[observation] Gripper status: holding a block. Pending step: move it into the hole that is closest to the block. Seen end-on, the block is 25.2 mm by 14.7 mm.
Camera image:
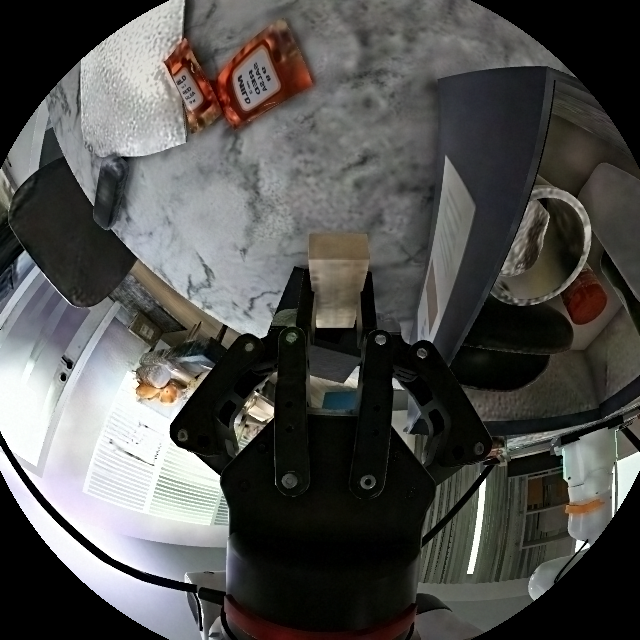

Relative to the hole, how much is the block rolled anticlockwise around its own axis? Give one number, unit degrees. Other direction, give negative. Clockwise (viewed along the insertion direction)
+11
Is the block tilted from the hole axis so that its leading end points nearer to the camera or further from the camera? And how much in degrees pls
Further, 16°
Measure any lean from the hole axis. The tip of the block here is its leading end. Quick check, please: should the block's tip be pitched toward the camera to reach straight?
Yes
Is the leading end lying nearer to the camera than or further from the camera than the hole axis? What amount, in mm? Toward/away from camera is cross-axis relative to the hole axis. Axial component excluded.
Nearer, 6.2 mm
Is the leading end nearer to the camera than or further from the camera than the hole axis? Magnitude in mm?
Nearer, 6.2 mm
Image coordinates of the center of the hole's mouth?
(327, 331)
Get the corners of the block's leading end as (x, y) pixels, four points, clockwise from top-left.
(316, 308), (352, 308), (353, 327), (316, 327)
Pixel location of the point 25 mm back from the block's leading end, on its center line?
(335, 301)
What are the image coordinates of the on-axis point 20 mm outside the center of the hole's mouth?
(333, 317)
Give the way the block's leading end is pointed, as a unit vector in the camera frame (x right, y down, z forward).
[0.03, 0.39, 0.92]
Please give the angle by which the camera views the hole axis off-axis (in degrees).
35°
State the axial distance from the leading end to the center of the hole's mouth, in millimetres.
27.7 mm
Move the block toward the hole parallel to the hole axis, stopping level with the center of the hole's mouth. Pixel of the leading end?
(326, 338)
